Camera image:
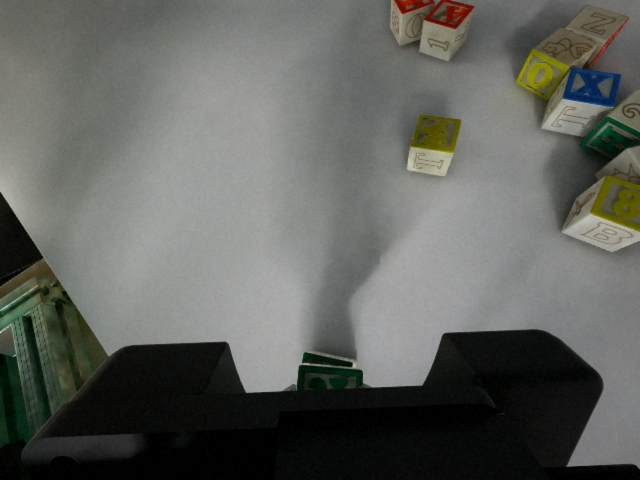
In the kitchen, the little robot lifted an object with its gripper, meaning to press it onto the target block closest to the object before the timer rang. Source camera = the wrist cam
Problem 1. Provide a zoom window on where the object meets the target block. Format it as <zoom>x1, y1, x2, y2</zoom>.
<zoom>240, 320, 400, 480</zoom>
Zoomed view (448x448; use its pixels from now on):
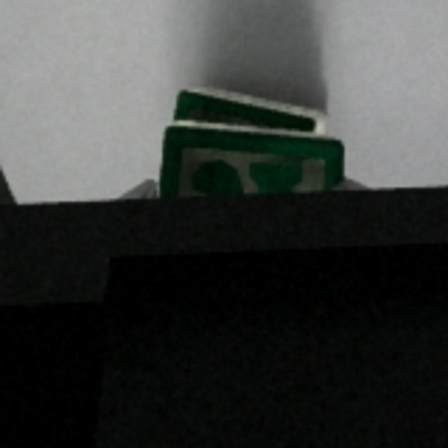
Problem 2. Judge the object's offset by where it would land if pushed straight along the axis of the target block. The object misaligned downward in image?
Yes
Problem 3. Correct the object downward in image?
No
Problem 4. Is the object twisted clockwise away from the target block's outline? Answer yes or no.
No
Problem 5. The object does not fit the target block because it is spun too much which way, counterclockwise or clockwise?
counterclockwise
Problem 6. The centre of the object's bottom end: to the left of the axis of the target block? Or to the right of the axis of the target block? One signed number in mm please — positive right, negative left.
3.0
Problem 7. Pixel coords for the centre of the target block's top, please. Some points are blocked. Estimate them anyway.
(232, 181)
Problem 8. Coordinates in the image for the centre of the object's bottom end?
(243, 210)
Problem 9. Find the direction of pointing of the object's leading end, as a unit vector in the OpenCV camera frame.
[0.00, 0.37, 0.93]
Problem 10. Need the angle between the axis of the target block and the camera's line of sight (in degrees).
11.8
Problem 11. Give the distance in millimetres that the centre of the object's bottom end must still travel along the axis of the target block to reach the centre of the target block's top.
Can't tell exactly from nearly end-on: roughly 0 to 13 mm. A side view would help.
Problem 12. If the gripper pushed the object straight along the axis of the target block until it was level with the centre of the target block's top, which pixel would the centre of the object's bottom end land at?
(247, 206)
